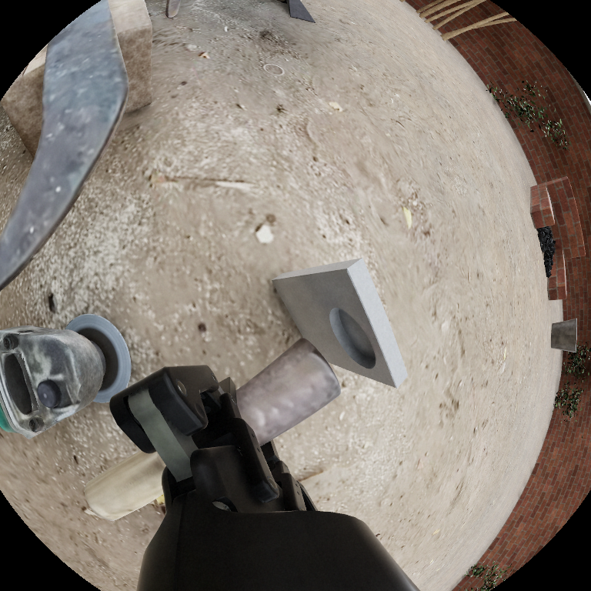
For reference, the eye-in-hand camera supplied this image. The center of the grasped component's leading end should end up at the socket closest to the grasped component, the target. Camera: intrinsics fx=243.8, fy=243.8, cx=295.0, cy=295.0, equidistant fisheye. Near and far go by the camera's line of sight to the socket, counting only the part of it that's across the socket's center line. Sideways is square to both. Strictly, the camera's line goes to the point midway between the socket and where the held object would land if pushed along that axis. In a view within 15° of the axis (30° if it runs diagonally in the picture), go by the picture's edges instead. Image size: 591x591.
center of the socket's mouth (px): (351, 339)
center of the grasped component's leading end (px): (320, 367)
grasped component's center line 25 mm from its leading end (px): (294, 386)
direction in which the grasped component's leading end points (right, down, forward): [0.78, -0.50, 0.38]
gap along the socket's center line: 28 mm
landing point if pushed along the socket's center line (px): (345, 345)
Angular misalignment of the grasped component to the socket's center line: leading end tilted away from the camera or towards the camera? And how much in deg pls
0 deg
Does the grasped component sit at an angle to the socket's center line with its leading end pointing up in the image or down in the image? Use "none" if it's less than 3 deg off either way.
none
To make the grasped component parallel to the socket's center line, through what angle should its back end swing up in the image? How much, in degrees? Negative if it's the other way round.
-2
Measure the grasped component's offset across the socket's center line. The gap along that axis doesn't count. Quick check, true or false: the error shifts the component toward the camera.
False
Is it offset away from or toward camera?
Away
